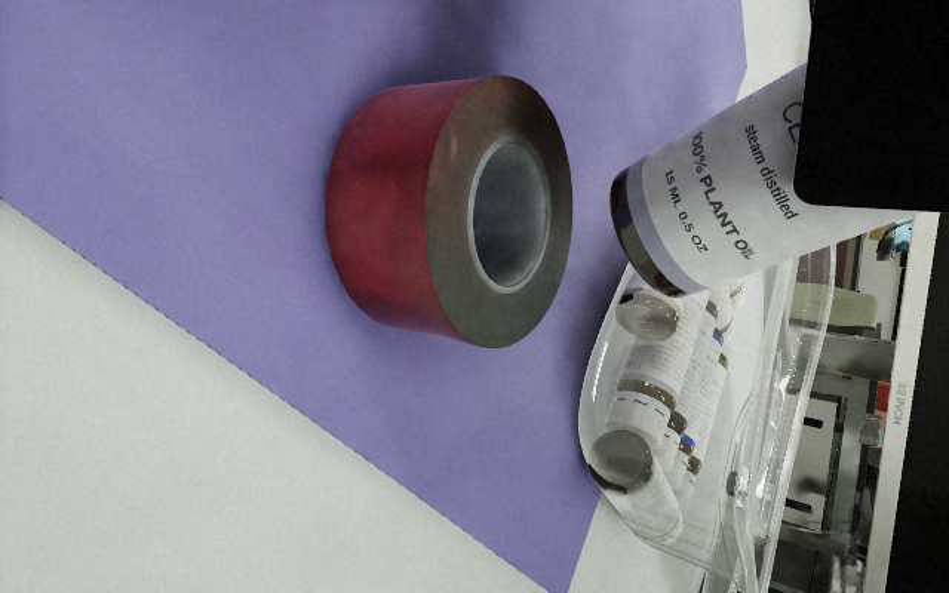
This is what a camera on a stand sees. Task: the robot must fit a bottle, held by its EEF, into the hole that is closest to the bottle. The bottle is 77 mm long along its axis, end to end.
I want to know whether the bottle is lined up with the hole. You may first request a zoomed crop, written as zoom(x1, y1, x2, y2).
zoom(390, 0, 880, 490)
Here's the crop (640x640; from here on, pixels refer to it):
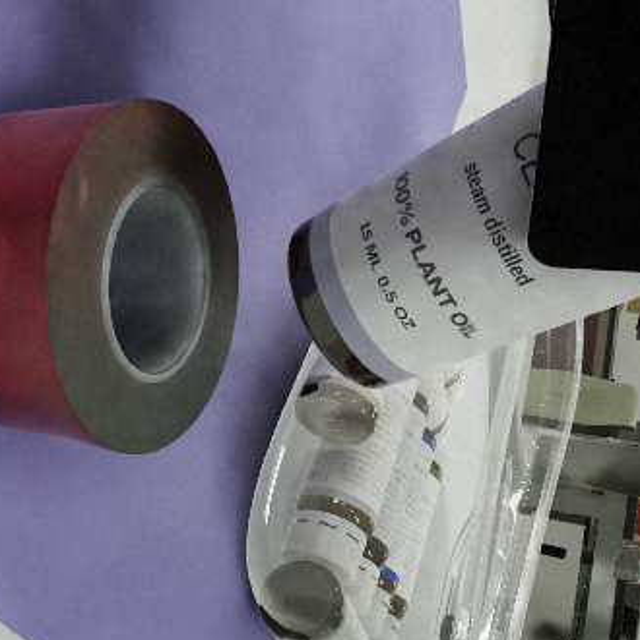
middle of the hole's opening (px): (161,281)
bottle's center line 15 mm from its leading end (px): (453,253)
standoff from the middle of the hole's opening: 27 mm
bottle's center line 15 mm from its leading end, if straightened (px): (467,313)
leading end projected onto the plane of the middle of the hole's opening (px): (162,297)
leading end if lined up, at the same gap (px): (339,288)
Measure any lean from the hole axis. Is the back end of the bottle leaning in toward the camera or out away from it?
toward
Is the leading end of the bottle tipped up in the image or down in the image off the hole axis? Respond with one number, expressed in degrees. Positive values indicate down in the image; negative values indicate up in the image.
26.4
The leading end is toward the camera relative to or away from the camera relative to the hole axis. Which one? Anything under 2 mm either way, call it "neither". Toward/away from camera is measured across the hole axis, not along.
neither
